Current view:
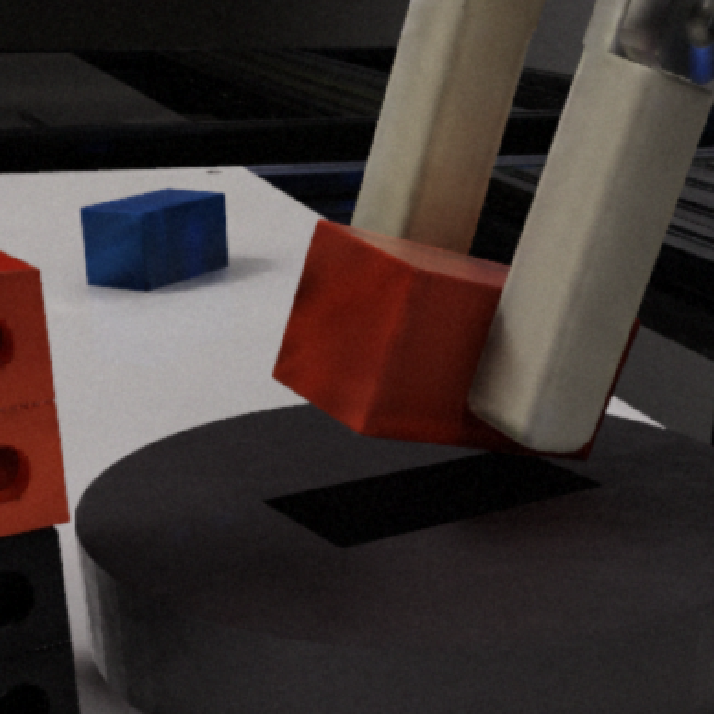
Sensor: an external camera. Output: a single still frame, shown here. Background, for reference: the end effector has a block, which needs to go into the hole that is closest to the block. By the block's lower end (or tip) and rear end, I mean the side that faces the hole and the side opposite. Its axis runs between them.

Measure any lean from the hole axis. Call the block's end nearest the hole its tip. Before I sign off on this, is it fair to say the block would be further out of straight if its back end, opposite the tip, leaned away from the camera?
Yes

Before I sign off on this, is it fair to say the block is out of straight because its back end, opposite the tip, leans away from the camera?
Yes

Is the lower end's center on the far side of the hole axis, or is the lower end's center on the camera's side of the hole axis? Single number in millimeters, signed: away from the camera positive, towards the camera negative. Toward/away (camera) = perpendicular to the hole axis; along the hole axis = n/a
0

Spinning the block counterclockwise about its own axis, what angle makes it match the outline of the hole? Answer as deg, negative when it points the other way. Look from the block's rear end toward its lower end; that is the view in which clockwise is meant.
-5

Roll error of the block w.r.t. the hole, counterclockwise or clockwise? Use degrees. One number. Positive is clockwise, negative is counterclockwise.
-5

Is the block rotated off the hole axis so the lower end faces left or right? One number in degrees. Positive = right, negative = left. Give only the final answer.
-18

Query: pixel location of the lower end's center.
(436,421)

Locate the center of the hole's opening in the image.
(436,492)

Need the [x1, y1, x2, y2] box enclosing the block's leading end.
[268, 376, 588, 463]

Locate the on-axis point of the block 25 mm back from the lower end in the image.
(480,293)

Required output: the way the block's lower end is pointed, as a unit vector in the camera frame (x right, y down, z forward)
[-0.32, 0.87, 0.38]

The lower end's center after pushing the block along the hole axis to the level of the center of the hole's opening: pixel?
(435,492)

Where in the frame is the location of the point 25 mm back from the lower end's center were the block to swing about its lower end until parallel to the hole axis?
(437,287)

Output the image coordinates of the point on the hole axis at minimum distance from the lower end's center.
(436,422)

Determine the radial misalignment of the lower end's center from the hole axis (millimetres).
0 mm
